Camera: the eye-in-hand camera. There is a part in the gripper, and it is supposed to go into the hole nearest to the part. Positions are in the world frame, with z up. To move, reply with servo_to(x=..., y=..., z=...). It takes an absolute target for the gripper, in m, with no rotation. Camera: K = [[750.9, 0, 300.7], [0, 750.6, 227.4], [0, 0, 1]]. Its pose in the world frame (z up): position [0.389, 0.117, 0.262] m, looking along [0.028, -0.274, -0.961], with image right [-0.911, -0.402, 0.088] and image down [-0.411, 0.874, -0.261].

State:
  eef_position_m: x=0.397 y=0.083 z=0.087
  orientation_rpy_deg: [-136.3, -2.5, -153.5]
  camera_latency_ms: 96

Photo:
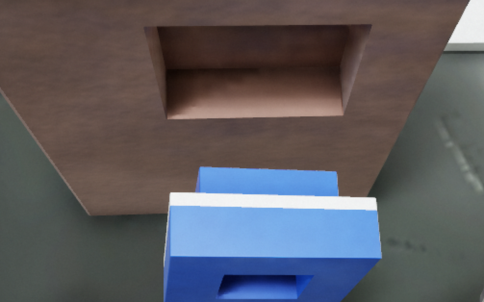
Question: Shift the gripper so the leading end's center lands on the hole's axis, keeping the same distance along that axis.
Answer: servo_to(x=0.397, y=0.083, z=0.106)
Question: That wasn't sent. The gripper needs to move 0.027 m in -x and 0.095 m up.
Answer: servo_to(x=0.370, y=0.083, z=0.182)
